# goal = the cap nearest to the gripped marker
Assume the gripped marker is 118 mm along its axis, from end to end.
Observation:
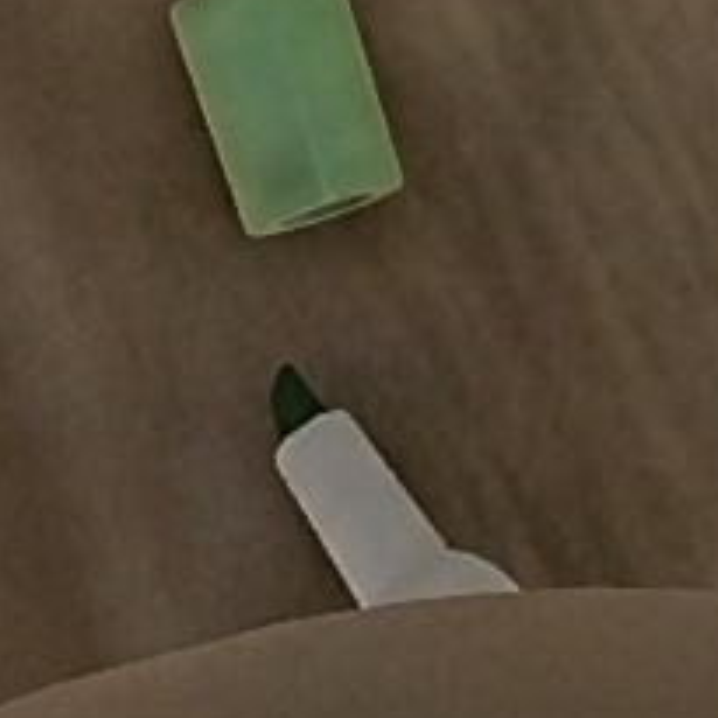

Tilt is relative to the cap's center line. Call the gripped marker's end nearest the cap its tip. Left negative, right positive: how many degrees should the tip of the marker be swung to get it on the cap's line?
15°
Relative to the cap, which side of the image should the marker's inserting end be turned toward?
Right
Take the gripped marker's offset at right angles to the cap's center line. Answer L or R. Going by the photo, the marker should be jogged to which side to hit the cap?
R
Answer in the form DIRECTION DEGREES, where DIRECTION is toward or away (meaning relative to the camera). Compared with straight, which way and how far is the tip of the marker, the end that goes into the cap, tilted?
away 16
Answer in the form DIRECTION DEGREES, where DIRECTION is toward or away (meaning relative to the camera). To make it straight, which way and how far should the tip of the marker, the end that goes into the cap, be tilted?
toward 16
